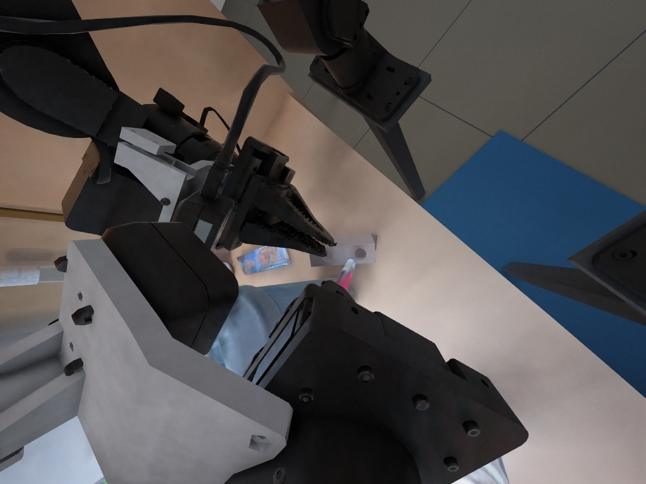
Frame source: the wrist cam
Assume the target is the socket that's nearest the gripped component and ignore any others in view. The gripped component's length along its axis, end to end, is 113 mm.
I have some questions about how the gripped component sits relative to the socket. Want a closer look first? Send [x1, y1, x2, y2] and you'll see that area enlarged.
[310, 210, 410, 310]
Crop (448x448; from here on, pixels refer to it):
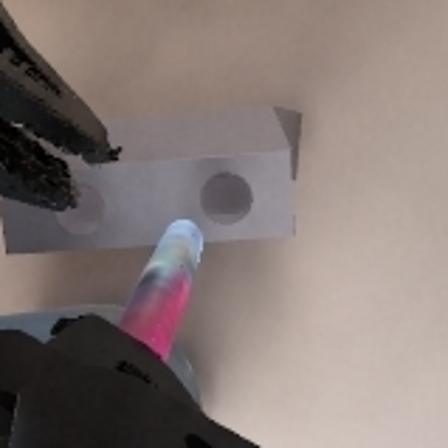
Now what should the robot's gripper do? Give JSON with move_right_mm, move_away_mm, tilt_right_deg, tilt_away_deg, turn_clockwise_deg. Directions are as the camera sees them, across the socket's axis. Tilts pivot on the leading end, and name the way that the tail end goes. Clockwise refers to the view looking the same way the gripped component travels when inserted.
{"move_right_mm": 11.0, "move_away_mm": -4.9, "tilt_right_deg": 8, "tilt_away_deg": 8, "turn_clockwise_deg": 0}
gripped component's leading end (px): [189, 227]
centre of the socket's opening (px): [226, 198]
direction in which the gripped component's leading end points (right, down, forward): [0.26, -0.21, 0.94]
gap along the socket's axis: 4.9 mm
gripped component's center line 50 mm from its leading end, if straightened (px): [197, 321]
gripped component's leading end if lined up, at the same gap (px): [227, 205]
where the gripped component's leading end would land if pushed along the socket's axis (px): [188, 220]
